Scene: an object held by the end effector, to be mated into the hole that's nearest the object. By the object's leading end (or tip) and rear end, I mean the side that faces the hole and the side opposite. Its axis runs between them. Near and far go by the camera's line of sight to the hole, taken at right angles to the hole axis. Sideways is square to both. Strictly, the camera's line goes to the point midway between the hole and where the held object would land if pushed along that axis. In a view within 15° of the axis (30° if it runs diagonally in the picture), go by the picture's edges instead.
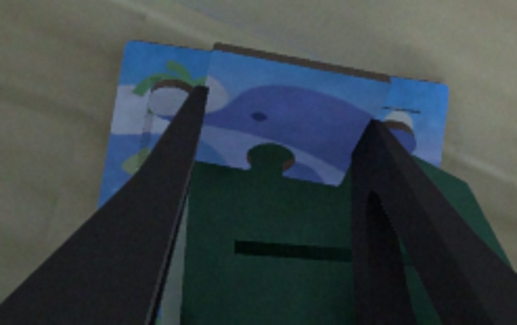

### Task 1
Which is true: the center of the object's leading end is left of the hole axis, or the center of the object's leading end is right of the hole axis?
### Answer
left
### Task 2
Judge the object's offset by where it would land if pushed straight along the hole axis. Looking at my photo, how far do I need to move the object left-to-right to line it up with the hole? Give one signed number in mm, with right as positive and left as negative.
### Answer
+30.2 mm
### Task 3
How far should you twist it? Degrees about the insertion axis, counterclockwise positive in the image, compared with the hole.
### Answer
+6
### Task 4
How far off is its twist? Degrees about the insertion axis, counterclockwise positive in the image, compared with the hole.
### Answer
-6
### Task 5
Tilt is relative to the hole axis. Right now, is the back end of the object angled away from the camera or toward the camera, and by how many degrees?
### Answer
Toward the camera, 4 degrees
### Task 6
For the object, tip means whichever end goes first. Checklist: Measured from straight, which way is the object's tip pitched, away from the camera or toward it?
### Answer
The tip is pitched 4° away from the camera.
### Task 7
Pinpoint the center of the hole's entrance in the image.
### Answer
(359,256)
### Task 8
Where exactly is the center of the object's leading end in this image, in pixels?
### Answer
(265,168)
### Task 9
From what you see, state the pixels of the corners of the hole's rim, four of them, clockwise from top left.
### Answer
(234,239), (471,257), (478,271), (234,254)
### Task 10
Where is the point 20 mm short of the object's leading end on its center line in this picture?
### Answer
(282,120)
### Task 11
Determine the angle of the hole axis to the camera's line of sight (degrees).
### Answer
37
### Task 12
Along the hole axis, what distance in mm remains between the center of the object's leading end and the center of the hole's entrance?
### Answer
11.0 mm
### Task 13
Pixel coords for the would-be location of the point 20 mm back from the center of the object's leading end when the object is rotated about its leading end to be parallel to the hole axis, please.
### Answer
(284,116)
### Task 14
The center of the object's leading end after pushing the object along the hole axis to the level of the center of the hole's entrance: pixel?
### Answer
(256,193)
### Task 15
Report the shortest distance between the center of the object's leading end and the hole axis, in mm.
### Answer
30.2
